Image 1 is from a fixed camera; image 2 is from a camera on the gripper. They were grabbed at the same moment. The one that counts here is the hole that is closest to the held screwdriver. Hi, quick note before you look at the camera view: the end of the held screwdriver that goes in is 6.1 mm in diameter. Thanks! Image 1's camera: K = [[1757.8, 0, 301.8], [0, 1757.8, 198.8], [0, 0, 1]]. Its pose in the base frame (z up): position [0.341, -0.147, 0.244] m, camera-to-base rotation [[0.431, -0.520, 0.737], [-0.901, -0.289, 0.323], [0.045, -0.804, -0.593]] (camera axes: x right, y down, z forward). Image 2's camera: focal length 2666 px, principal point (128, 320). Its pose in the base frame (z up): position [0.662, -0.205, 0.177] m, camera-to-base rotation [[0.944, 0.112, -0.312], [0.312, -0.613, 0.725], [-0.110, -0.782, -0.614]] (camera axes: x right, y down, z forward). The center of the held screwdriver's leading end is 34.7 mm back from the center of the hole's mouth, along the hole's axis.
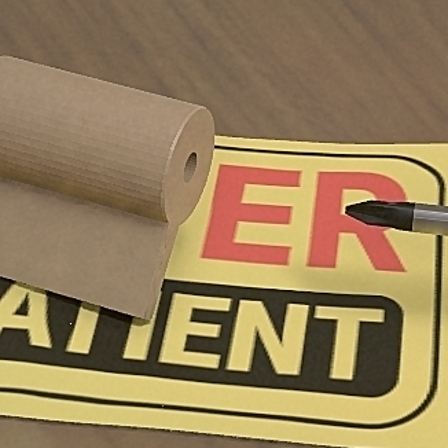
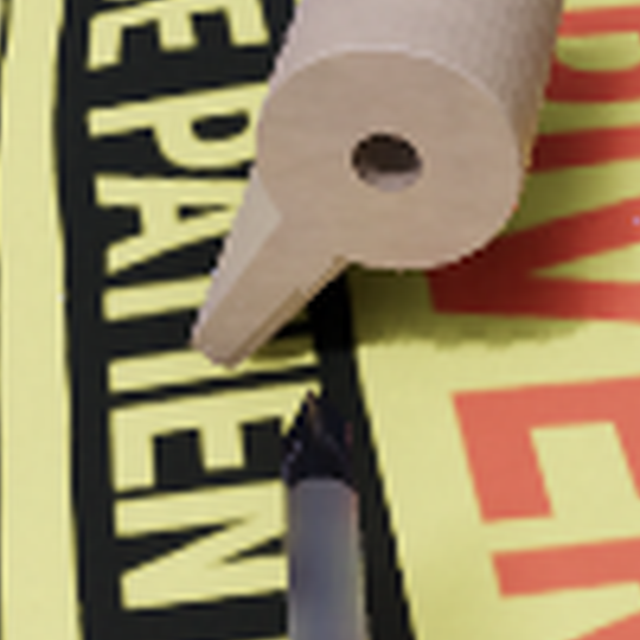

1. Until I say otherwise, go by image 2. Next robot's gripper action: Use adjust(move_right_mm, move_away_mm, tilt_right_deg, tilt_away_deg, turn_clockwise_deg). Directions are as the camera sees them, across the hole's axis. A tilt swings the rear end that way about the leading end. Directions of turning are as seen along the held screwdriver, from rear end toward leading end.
adjust(0.3, 0.1, -12, 4, 0)
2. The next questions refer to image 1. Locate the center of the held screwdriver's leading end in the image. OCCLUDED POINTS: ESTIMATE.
(345, 209)
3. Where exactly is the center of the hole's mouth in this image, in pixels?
(190, 167)
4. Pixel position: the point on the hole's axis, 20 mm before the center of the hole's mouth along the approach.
(278, 191)
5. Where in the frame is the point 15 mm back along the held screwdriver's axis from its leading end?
(418, 217)
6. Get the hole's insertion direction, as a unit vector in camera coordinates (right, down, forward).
[-0.93, -0.25, 0.27]
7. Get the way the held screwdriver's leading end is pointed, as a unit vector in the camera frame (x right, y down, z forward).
[-0.99, -0.11, 0.10]
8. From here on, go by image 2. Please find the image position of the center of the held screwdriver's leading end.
(313, 396)
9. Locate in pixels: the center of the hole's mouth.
(386, 162)
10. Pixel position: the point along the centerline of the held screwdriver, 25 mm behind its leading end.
(324, 599)
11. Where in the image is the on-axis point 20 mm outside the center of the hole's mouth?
(348, 291)
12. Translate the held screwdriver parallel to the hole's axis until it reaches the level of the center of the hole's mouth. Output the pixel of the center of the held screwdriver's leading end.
(383, 161)
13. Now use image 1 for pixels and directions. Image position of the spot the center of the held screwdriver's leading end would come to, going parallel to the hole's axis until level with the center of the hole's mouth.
(189, 167)
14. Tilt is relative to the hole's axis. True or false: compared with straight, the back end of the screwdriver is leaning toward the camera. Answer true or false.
false
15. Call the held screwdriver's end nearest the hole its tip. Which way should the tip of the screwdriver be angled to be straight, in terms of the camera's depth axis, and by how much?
Away from the camera, 10°
